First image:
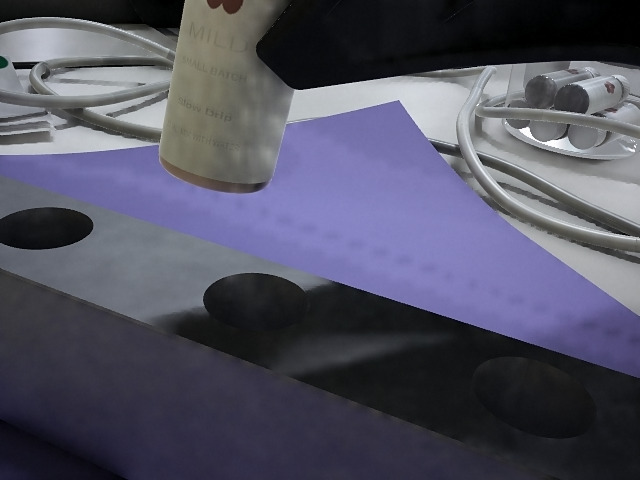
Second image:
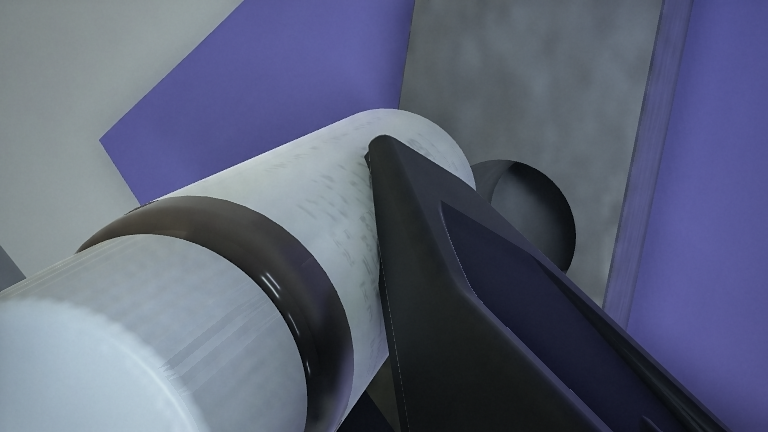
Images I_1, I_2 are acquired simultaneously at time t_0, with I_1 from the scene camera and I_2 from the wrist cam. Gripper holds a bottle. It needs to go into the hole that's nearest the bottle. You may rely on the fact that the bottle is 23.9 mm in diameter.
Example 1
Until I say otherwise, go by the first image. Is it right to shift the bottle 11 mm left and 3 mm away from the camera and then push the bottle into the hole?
Not yet. That move goes the wrong way. Swing the bottle's rear end 9° left and 4° towards the camera, pivoting on its leading end. Move the bottle 11 mm right and 3 mm away from the camera. Then push it straight in.
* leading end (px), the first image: (214, 174)
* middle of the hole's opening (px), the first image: (256, 299)
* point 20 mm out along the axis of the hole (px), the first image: (262, 224)
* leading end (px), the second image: (393, 193)
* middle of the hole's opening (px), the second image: (500, 234)
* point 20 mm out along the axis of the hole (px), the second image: (465, 250)
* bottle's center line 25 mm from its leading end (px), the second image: (336, 239)
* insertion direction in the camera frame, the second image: [0.38, -0.10, 0.92]
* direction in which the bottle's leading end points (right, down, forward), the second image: [0.26, -0.23, 0.94]
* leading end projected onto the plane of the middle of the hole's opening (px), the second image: (463, 178)
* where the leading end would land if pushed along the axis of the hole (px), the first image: (209, 305)
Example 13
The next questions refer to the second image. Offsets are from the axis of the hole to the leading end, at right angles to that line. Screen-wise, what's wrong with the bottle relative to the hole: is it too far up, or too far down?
It's too far up on the screen.
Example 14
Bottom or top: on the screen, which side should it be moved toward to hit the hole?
bottom
